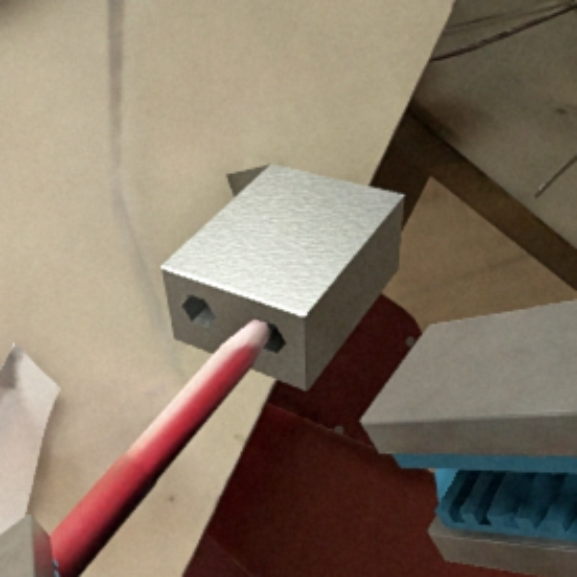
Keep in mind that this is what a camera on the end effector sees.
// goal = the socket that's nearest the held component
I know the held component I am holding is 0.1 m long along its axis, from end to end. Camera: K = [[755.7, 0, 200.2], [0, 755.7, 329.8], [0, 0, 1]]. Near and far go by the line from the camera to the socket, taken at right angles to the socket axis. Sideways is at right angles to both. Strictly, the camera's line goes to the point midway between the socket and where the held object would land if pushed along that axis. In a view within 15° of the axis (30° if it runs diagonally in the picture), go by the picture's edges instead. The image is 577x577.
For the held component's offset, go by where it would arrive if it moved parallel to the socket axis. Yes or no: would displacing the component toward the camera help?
No
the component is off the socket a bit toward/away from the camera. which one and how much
toward, 6.6 mm
